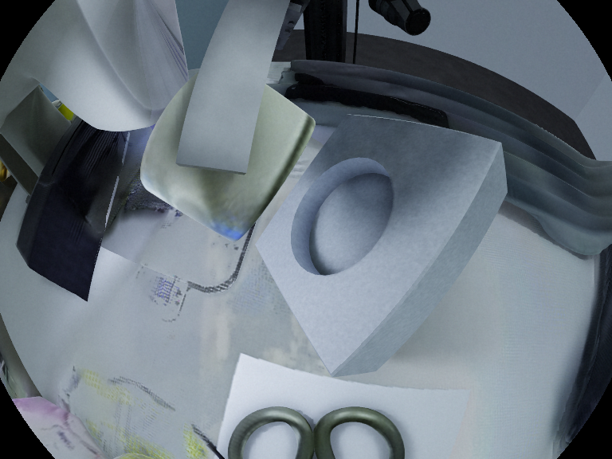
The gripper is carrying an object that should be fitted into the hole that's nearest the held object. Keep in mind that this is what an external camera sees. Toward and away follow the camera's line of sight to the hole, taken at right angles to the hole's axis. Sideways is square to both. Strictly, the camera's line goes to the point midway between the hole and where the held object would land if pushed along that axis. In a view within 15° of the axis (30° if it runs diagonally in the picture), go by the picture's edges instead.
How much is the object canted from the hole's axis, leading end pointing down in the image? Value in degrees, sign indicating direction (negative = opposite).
0.3
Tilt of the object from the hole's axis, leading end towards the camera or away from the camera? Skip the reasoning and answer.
Towards
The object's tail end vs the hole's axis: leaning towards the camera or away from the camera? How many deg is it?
Away, 15.3 deg
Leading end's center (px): (271, 179)
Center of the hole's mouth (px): (335, 211)
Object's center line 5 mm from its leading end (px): (257, 169)
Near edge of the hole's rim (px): (379, 241)
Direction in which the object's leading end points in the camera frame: [0.79, 0.50, 0.37]
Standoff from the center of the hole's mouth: 26.8 mm
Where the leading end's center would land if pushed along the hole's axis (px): (330, 218)
